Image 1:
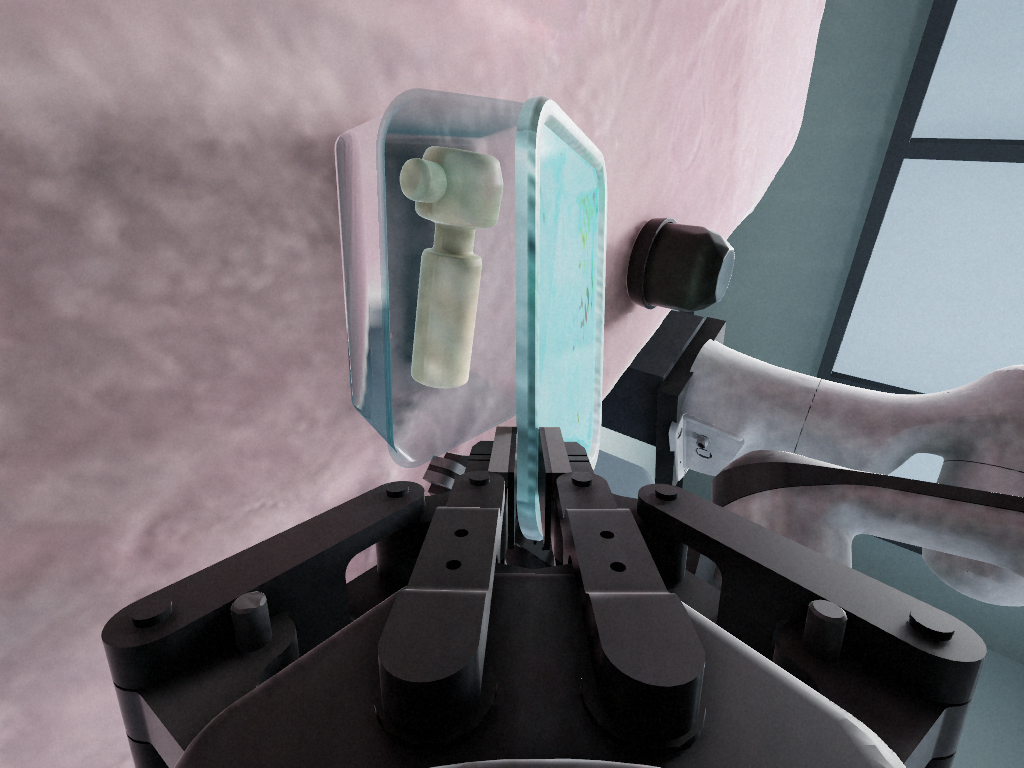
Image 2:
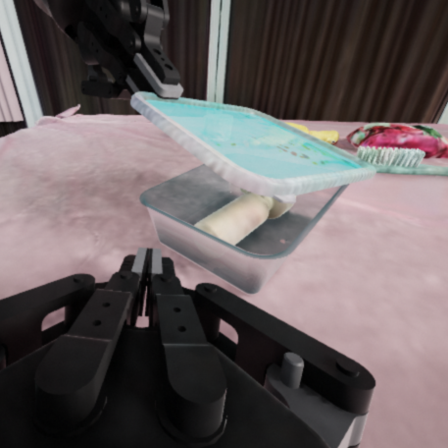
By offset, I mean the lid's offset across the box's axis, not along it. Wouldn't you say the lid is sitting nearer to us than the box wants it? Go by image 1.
No
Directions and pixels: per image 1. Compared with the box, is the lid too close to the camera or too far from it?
Too far
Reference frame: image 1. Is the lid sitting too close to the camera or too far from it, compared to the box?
Too far
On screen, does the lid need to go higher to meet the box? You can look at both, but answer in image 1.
Yes
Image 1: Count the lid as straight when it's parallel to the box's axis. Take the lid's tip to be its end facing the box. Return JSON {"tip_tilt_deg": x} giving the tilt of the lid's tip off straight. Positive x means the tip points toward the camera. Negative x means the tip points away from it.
{"tip_tilt_deg": 13}
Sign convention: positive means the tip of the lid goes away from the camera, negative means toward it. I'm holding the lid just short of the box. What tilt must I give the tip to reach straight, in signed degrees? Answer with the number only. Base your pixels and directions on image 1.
13
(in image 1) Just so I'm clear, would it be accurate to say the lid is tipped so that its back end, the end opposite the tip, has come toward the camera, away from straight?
No
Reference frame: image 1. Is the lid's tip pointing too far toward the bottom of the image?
Yes
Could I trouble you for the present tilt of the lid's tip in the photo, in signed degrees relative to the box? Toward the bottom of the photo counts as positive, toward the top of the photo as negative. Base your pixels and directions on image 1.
+13°
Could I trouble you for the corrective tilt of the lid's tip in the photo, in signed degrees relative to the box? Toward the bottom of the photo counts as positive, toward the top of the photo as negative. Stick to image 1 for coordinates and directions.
-13°
